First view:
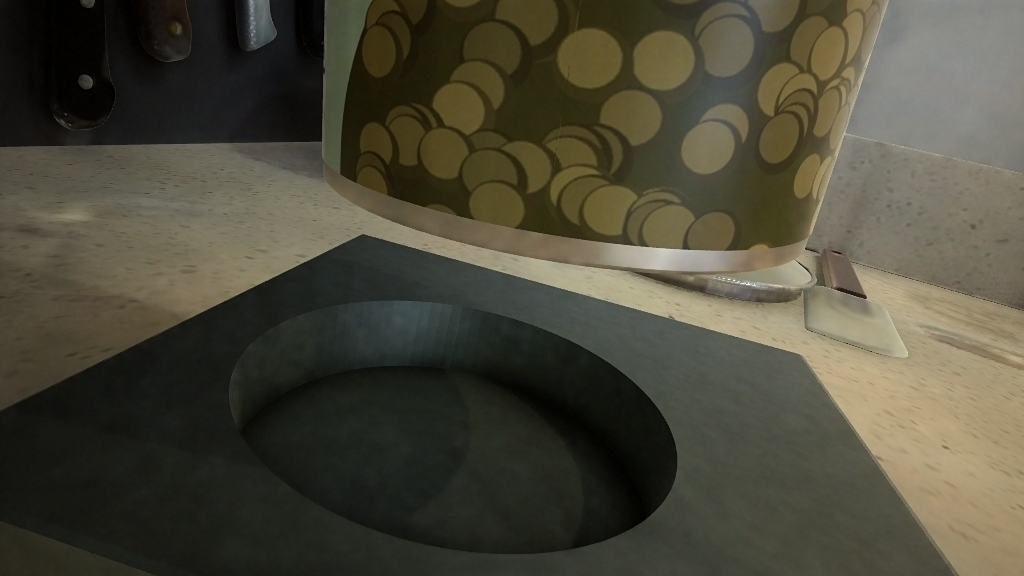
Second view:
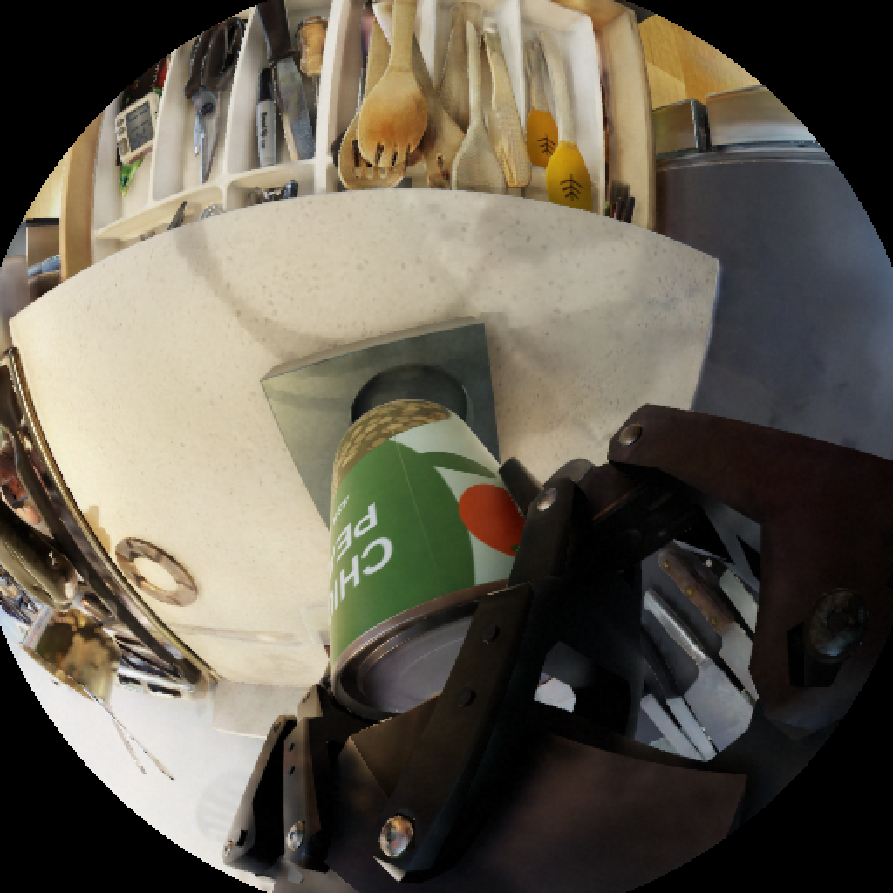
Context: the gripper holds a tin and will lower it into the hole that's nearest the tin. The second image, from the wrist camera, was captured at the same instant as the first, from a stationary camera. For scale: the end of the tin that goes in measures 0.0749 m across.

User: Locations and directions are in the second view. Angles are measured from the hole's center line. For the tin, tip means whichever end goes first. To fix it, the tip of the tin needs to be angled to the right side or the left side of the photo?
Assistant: It needs to be angled to the right side.
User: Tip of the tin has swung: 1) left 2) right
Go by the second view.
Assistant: 1
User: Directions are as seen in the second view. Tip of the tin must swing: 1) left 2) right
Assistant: 2
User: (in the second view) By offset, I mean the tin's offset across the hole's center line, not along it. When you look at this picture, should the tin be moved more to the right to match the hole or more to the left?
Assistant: right
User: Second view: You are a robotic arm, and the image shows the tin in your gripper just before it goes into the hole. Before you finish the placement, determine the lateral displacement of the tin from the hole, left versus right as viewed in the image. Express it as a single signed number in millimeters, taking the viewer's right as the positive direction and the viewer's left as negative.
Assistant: -7 mm
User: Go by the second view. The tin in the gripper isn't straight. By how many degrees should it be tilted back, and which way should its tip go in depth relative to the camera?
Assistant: 3°, tip toward the camera
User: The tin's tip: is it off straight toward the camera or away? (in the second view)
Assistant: Away, by 3°.
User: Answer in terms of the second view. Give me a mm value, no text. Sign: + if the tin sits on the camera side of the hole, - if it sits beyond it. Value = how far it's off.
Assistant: -6
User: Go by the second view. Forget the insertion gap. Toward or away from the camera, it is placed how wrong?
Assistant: Too far away from the camera
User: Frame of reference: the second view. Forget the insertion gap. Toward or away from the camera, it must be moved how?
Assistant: Toward the camera
